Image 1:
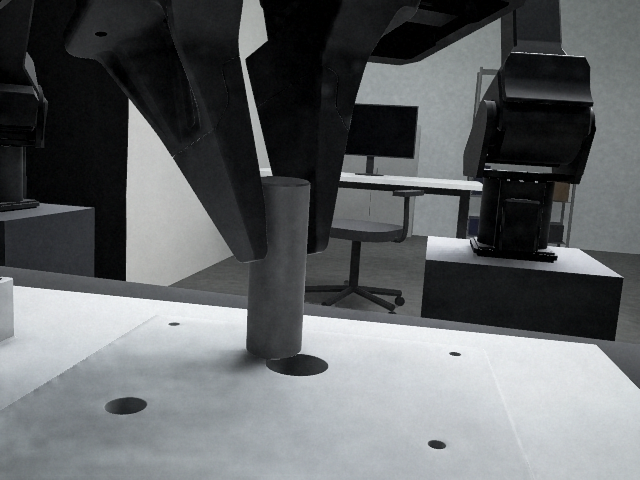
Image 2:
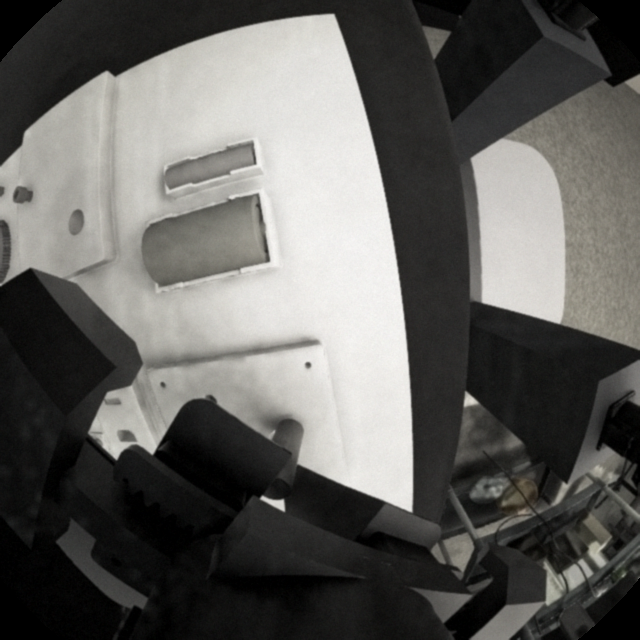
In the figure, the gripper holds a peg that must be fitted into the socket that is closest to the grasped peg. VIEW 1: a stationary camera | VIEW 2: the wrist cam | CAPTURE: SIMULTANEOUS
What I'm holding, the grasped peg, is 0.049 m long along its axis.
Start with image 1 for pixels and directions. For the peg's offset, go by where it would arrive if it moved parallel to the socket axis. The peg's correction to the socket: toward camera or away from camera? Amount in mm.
Toward camera, 8.0 mm.
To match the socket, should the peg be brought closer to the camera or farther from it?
Closer
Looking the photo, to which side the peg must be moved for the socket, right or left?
Right
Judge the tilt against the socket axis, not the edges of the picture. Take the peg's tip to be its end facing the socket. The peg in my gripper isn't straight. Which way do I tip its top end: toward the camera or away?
Away from the camera.
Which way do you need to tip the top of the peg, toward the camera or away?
away
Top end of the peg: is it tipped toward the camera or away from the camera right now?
toward
